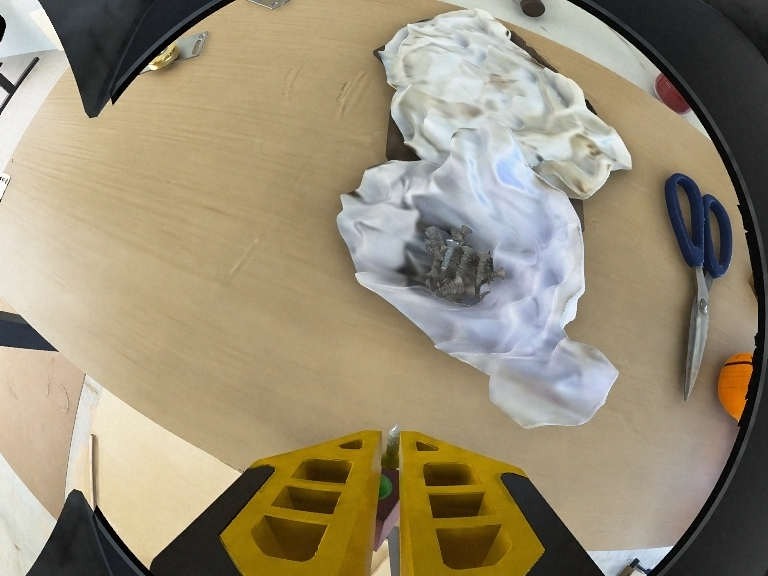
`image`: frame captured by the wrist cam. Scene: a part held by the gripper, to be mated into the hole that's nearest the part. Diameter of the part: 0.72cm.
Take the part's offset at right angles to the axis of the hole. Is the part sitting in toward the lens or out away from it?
in
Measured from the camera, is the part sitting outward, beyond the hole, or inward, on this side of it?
Inward
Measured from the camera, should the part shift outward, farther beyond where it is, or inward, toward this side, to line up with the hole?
Outward
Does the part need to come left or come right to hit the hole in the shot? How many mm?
Left, 3.8 mm
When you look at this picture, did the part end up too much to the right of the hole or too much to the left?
right
